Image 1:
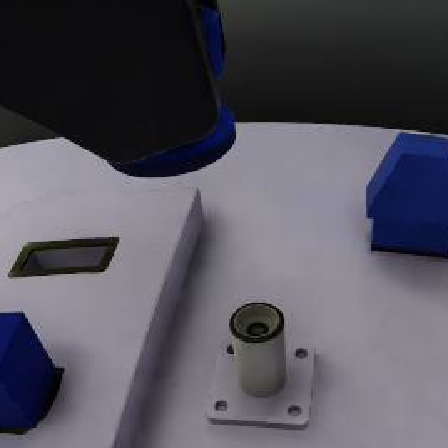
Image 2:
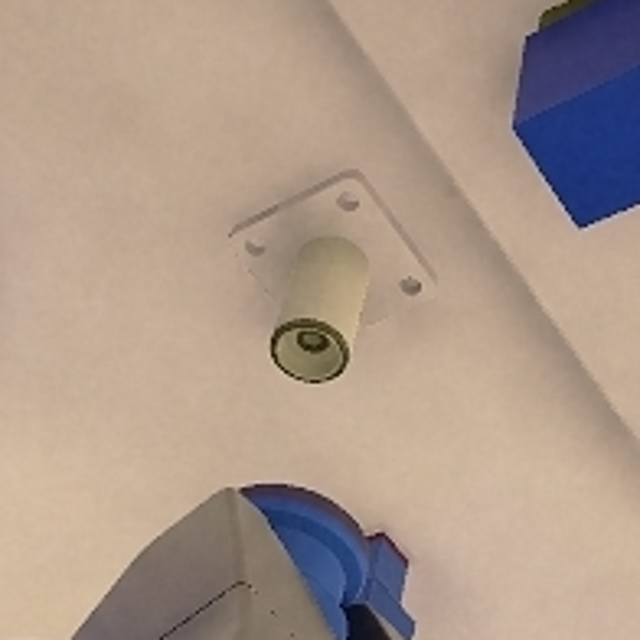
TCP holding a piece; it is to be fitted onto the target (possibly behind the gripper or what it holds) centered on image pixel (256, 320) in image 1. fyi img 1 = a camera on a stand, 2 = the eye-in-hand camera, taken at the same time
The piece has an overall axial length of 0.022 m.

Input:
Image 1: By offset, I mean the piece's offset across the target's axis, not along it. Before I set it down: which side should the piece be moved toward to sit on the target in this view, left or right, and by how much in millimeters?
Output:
Right, 7.3 millimeters
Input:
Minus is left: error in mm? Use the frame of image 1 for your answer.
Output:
-7.3 mm
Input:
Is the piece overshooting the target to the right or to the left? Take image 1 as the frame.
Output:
left
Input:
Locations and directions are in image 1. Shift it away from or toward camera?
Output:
Away
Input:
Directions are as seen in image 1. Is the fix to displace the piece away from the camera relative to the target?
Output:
Yes
